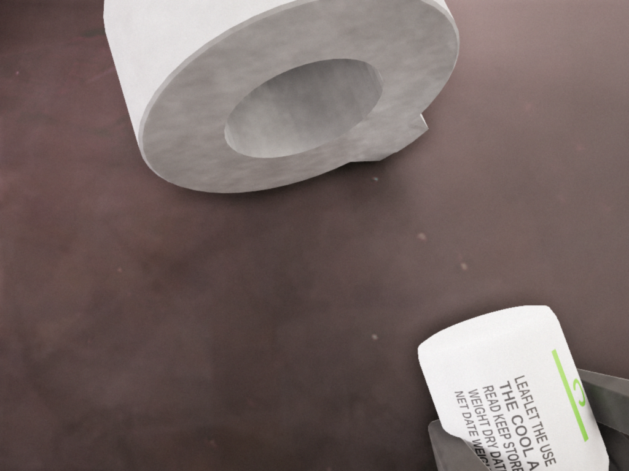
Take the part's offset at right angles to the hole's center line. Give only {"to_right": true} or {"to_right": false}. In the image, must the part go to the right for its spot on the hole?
{"to_right": false}

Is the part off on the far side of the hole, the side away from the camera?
Yes

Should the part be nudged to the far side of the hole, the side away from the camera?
No

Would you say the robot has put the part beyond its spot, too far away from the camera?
Yes

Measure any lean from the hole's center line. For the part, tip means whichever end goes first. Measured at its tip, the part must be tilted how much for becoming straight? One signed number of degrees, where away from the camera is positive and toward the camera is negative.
+14.2°

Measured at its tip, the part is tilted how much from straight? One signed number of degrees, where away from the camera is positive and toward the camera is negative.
-14.2°

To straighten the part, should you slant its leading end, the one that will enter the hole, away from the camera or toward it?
away
